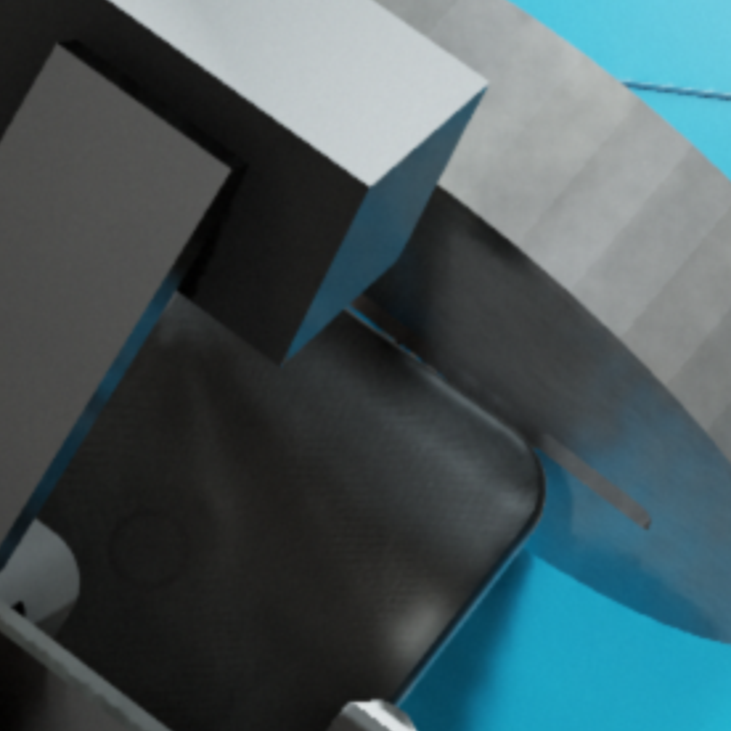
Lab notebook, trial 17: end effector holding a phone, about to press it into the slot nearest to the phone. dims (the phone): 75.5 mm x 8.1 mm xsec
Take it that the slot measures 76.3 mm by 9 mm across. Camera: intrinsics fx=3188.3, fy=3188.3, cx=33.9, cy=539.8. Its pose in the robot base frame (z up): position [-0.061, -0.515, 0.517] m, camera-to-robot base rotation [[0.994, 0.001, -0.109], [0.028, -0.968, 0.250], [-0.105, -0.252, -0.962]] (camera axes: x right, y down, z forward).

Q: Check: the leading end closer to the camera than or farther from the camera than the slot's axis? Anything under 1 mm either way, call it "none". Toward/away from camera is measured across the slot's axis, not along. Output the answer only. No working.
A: farther

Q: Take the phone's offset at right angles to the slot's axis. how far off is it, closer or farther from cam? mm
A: farther, 4.2 mm

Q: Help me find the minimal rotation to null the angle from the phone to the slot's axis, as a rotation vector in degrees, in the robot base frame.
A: [-1, 1, -2]

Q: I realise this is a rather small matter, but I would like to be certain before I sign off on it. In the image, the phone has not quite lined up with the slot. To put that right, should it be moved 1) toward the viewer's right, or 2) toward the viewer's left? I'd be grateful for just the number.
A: 1

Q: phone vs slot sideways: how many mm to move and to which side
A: 10.7 mm, right

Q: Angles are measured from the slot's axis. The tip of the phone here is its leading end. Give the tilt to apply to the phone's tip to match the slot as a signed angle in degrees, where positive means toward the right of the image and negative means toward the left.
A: +2°

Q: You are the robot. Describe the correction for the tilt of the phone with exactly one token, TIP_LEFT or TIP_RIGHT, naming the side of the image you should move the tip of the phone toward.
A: TIP_RIGHT

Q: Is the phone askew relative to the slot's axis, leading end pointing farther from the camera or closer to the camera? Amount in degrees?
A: closer, 1 degree

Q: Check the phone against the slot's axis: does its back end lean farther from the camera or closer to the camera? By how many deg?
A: farther, 1 degree

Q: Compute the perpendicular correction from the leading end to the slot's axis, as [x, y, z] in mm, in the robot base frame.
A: [8.8, -7.1, 1.9]
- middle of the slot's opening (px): (420, 348)
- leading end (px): (346, 311)
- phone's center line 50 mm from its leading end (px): (117, 601)
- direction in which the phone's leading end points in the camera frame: [0.62, -0.78, 0.11]
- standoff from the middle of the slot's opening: 1.6 mm
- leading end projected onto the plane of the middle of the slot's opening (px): (354, 302)
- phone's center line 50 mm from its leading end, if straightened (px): (107, 592)
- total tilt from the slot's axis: 2 degrees
